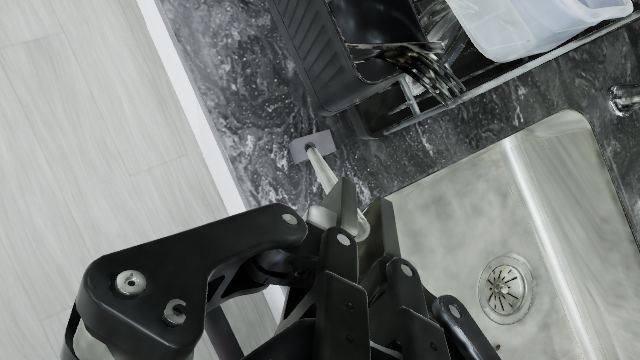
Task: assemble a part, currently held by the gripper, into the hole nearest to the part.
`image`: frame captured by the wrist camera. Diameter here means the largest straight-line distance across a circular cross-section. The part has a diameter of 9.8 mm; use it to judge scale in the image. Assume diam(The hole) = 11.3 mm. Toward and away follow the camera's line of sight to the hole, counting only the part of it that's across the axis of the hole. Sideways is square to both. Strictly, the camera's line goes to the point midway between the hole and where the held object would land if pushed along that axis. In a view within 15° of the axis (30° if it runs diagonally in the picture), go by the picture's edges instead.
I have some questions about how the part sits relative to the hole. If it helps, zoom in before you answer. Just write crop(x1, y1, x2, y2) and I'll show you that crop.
crop(260, 120, 360, 220)
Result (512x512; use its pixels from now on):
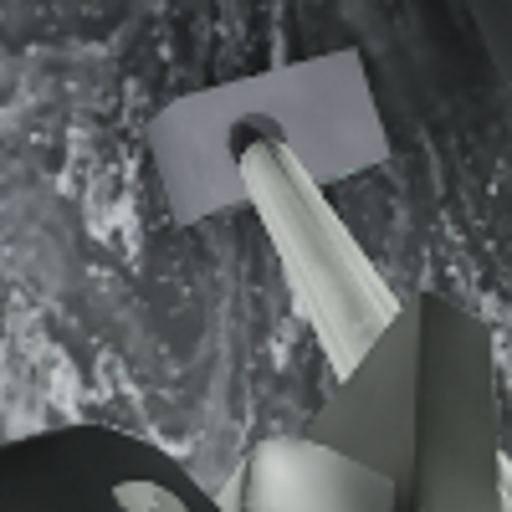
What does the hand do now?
Swing the part's back end 9 degrees up in the image and 18 degrees away from the camera, pivoting on its leading end. Move the part 4.9 mm up in the image and 4.2 mm away from the camera. Then guide it straight in.
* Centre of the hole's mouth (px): (257, 142)
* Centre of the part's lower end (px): (267, 166)
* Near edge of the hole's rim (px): (232, 156)
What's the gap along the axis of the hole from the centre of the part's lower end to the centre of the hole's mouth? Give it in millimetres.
Unclear at this size: probably 0 to 22 mm. A closer look would help.
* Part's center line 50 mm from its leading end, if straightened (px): (353, 120)
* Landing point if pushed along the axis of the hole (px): (251, 175)
